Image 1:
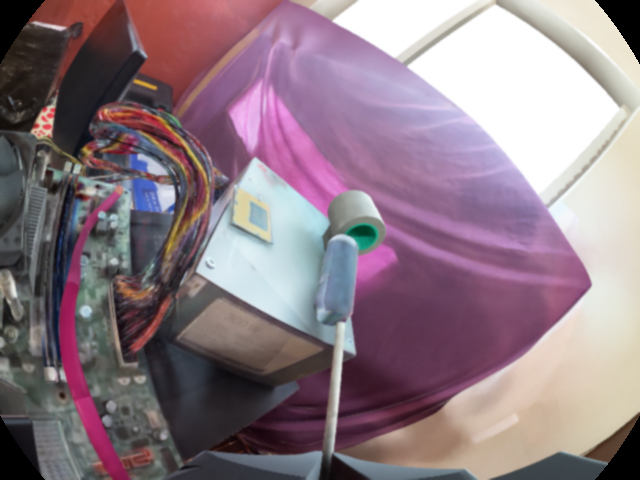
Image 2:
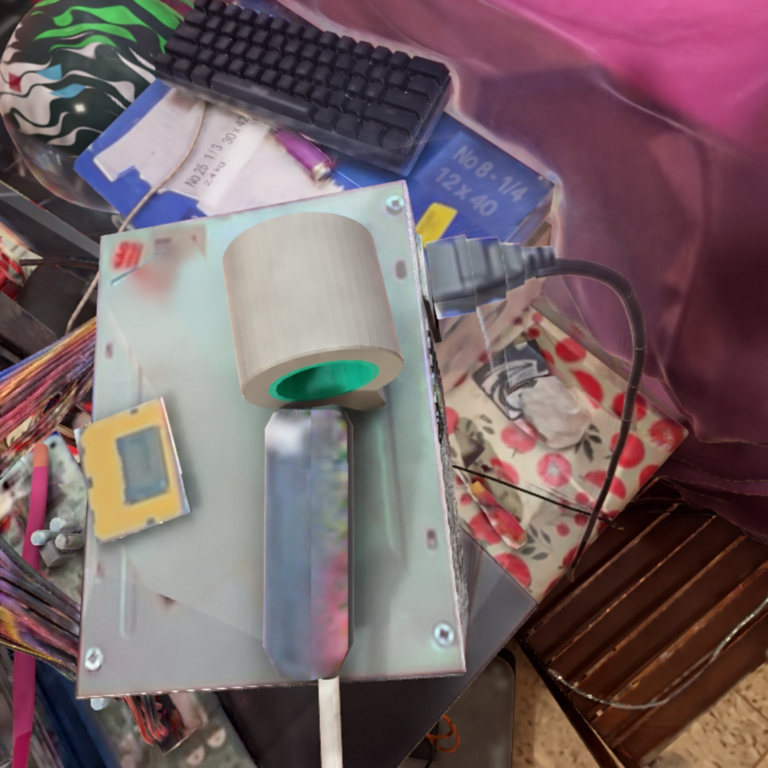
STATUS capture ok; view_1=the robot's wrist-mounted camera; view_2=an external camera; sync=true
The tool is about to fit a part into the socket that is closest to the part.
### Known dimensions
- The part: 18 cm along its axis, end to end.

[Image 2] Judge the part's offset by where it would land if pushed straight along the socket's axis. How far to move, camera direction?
12.6 mm toward the camera.
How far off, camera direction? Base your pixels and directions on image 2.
12.6 mm too far from the camera.
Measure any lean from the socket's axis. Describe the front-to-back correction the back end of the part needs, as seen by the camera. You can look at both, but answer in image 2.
Leaning toward the camera
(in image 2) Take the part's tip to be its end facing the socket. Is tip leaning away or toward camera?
toward
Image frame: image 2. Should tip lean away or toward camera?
away
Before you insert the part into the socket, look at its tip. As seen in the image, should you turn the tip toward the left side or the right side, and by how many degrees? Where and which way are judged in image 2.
The left side, 10 degrees
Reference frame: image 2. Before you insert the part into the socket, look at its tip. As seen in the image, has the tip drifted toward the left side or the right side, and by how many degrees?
The right side, 10 degrees
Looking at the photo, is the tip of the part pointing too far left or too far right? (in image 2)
It's pointing too far right.
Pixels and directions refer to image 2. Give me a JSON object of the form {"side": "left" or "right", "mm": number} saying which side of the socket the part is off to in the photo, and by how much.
{"side": "left", "mm": 4.7}
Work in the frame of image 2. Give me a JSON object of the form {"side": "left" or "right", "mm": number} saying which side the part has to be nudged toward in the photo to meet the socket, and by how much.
{"side": "right", "mm": 4.7}
